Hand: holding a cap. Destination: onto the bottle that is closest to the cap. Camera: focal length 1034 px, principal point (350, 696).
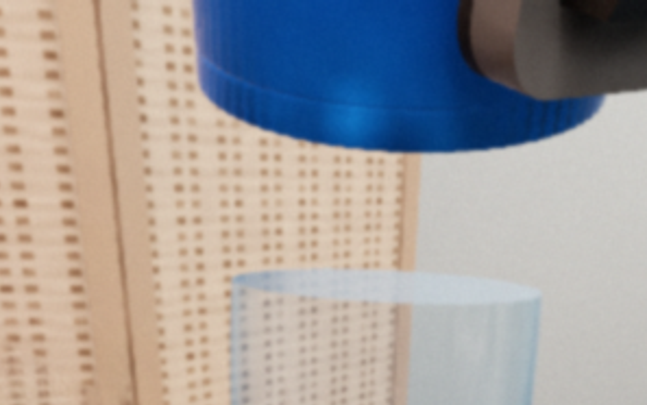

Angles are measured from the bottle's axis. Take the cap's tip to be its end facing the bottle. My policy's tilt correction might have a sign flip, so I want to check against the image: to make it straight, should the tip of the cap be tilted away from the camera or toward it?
The tip should be tilted toward the camera.

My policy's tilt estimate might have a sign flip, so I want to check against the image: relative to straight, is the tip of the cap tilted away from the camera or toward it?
The tip is tilted away from the camera.

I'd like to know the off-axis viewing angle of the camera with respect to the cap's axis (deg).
74.2

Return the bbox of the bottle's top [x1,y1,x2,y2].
[231, 266, 543, 303]

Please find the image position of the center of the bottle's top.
(386, 282)

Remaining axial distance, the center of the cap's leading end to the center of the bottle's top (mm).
19.0 mm

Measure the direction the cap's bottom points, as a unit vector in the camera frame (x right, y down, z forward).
[-0.02, 0.69, 0.73]

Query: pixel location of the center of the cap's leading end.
(401, 80)

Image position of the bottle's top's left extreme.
(231, 276)

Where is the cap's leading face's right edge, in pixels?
(604, 88)

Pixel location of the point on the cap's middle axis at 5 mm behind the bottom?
(404, 22)

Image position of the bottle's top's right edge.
(543, 289)

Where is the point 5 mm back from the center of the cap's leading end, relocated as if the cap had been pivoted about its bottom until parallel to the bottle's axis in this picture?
(404, 21)

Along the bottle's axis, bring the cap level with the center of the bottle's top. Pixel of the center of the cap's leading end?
(391, 282)
